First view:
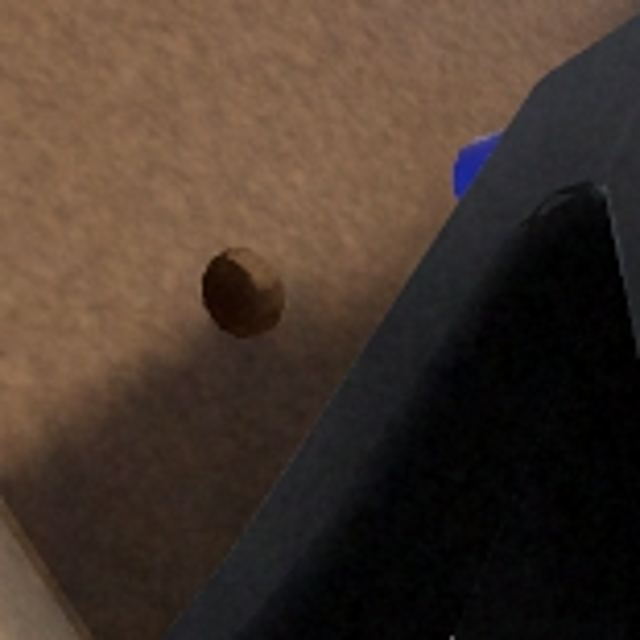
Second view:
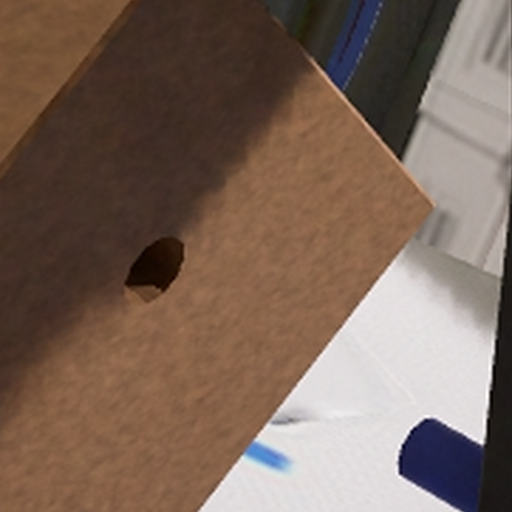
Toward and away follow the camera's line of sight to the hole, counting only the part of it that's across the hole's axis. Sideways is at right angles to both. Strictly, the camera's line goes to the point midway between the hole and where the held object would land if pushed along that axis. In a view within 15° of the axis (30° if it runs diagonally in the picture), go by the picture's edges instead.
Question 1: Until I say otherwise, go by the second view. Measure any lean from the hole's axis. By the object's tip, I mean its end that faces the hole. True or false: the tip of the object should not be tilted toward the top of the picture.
False
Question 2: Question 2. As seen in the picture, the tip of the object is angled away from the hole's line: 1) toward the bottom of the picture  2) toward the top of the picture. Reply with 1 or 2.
1
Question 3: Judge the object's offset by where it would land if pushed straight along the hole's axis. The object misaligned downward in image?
No
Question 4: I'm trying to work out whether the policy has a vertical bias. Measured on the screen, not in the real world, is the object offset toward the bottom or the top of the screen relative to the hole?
Top
